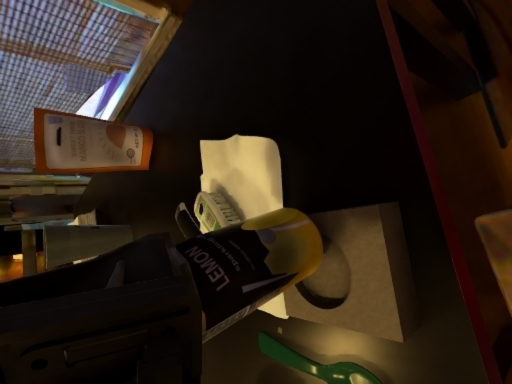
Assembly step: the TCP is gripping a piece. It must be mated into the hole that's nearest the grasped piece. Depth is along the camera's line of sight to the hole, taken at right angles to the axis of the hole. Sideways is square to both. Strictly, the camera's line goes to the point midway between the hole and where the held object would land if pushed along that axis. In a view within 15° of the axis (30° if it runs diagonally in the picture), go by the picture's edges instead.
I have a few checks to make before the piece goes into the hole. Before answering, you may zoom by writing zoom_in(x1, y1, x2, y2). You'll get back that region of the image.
zoom_in(120, 130, 360, 370)
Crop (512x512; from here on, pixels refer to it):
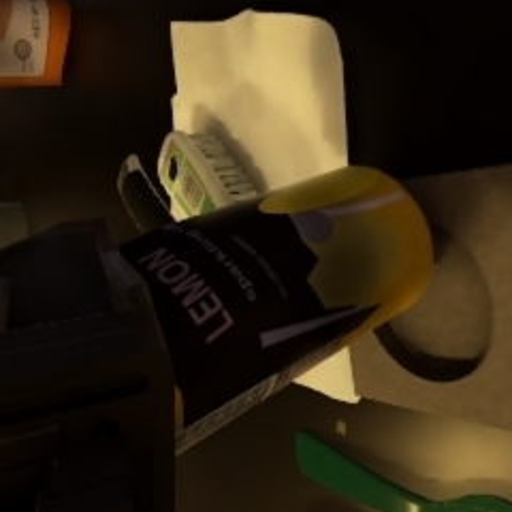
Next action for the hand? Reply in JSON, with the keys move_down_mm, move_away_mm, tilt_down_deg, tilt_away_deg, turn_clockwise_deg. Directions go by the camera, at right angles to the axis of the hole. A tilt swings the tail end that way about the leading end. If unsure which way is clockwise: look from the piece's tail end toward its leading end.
{"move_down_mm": 27.0, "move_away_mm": -4.7, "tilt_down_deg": -9, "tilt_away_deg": -1, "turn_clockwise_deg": 0}
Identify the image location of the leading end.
[381, 231]
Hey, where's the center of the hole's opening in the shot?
[420, 298]
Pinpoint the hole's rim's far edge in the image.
[365, 310]
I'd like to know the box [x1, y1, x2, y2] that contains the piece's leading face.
[336, 172, 434, 291]
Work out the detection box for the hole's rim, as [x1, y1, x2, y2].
[361, 218, 493, 382]
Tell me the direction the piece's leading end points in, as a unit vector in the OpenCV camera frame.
[0.72, -0.18, 0.67]
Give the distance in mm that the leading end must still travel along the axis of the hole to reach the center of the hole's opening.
5 mm
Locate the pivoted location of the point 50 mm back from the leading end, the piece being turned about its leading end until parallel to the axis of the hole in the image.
[279, 253]
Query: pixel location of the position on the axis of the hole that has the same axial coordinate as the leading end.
[412, 301]
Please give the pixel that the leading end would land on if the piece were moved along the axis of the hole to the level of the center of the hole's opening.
[389, 230]
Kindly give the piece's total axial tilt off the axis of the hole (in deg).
9°
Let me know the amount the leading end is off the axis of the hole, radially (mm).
27 mm
